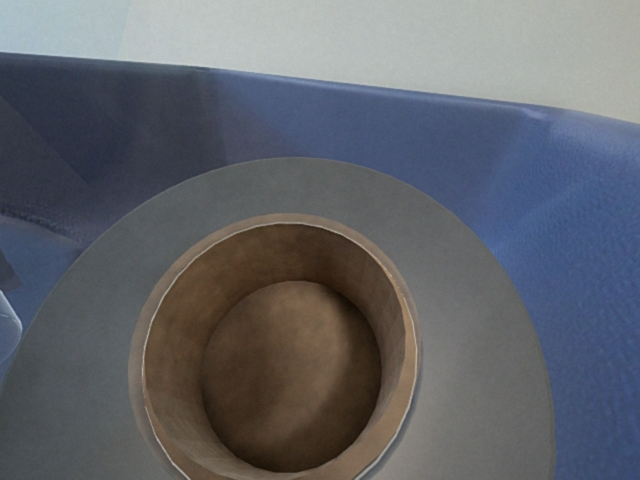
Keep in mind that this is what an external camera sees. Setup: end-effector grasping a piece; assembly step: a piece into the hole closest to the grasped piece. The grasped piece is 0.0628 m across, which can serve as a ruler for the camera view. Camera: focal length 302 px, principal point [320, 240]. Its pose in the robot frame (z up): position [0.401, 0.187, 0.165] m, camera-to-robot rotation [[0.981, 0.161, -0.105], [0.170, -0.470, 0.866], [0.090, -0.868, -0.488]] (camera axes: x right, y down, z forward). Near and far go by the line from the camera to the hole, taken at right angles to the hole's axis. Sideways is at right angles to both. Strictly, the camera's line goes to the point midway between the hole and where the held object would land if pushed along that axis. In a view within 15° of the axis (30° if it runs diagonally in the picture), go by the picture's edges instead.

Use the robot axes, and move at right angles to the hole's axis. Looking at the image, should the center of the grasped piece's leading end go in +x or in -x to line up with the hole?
-x

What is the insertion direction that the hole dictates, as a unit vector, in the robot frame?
[0.03, 0.43, -0.90]

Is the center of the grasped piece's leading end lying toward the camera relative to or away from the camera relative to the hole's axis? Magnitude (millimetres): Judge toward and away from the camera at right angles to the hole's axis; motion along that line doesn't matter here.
toward, 6 mm

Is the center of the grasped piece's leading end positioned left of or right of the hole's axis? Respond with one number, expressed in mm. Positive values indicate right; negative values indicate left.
0

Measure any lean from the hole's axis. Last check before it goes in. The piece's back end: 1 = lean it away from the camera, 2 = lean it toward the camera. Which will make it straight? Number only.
1

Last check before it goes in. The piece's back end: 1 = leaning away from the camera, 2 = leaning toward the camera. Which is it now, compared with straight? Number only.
2

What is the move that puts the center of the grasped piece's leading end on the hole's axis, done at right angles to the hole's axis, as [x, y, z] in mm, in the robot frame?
[-3.6, 4.5, 2.1]

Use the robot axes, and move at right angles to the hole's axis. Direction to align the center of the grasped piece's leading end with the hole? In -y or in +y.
+y

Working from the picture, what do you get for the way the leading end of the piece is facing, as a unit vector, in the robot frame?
[-0.03, 0.52, -0.85]

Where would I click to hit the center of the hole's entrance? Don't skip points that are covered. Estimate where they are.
[276, 320]

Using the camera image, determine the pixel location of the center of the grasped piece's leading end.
[282, 335]

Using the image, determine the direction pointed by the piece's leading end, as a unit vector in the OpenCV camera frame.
[-0.02, 0.49, 0.87]

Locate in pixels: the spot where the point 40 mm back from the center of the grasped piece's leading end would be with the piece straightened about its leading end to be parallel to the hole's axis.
[243, 228]

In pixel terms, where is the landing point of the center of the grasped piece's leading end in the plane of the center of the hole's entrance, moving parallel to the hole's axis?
[285, 342]
